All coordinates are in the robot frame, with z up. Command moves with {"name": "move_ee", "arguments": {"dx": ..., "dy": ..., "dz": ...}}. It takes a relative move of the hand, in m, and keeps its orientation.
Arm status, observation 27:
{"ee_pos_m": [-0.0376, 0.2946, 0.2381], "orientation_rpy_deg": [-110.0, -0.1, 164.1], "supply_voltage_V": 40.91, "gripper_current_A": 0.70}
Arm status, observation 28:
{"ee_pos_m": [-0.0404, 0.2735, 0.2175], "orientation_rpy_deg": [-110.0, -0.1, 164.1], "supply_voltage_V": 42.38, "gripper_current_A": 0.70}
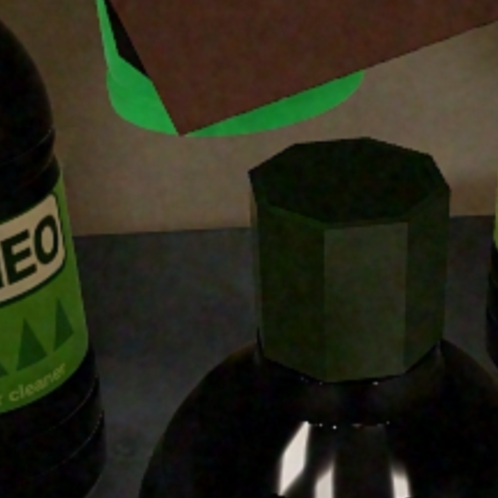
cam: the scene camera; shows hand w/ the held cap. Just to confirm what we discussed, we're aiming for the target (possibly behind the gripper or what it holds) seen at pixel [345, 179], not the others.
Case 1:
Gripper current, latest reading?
0.70 A
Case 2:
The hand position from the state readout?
[-0.0404, 0.2735, 0.2175]
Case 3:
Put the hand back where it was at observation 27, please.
{"name": "move_ee", "arguments": {"dx": 0.0028, "dy": 0.0211, "dz": 0.0206}}
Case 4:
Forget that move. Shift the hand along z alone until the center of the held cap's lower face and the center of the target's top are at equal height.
{"name": "move_ee", "arguments": {"dx": 0.0000, "dy": 0.0000, "dz": -0.0114}}
